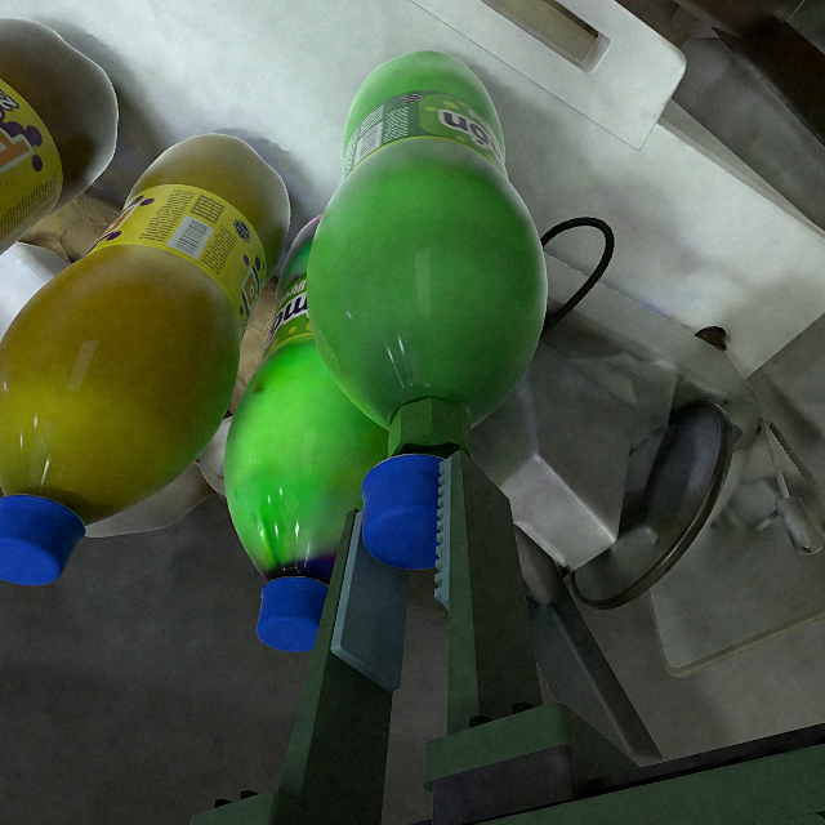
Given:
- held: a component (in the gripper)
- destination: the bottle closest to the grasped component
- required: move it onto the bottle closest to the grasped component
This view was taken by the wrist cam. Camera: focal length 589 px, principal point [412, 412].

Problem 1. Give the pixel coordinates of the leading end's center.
[415, 490]
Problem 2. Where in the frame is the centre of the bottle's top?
[430, 463]
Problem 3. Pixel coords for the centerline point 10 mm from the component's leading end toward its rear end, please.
[415, 517]
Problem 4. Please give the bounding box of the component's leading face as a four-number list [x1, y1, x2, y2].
[361, 453, 468, 522]
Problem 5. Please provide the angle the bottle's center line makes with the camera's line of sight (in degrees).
47 deg
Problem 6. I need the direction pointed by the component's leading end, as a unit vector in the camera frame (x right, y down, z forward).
[-0.02, -0.68, 0.73]
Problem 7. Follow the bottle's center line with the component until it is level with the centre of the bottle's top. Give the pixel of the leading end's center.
[415, 478]
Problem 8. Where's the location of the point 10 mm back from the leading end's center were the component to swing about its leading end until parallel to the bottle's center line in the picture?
[415, 517]
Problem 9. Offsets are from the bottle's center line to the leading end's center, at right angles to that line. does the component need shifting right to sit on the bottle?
yes
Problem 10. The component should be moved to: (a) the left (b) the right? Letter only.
b
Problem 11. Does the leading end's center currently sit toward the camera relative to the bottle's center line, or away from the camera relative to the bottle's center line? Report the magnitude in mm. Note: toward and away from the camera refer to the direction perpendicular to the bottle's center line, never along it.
away, 6.4 mm
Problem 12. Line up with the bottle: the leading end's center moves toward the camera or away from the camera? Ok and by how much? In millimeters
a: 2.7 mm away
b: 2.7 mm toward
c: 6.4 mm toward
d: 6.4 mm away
c
